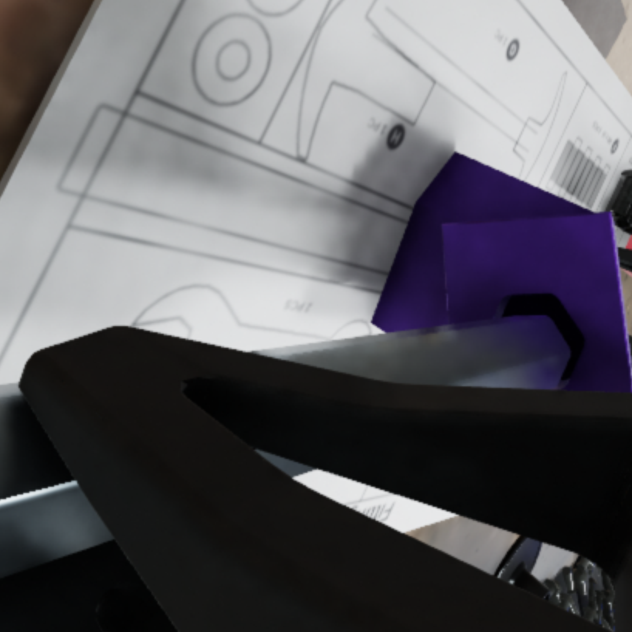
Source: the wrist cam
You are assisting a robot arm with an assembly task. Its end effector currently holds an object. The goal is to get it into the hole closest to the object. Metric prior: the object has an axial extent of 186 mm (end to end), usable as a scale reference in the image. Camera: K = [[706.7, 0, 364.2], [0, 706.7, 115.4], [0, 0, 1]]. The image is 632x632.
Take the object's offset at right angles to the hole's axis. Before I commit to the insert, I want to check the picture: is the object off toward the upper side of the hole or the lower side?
It's off toward the lower side in the picture.
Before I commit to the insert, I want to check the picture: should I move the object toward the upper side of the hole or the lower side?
Move it toward the upper side in the picture.
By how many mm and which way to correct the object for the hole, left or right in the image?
0.6 mm left
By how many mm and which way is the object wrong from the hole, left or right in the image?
0.6 mm right
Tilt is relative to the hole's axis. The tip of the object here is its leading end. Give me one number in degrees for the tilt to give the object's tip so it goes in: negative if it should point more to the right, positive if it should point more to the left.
+17.6°
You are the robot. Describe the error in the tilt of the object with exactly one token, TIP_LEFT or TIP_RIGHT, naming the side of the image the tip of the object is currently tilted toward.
TIP_RIGHT
